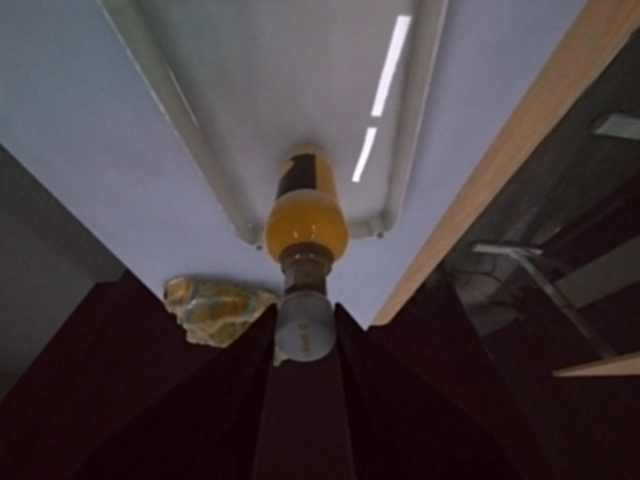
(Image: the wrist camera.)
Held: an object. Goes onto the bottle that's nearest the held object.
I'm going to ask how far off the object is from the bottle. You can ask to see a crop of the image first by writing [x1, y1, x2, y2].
[240, 270, 340, 370]
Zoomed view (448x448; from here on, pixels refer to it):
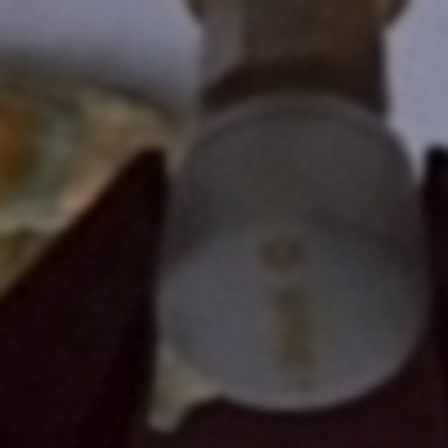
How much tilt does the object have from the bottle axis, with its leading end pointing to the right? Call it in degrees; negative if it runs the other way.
0
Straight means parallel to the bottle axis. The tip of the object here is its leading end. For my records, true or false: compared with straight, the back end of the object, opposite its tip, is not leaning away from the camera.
True
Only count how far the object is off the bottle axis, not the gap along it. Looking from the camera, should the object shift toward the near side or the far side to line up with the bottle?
Near side
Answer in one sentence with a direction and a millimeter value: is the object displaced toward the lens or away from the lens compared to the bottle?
It is displaced 5.7 mm away from the lens.
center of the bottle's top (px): (296, 105)
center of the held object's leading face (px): (295, 190)
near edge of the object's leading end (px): (297, 89)
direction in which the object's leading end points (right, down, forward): [-0.05, -0.41, 0.91]
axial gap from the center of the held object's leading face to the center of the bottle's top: 8.8 mm
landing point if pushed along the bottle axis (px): (296, 126)
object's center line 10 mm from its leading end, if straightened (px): (294, 271)
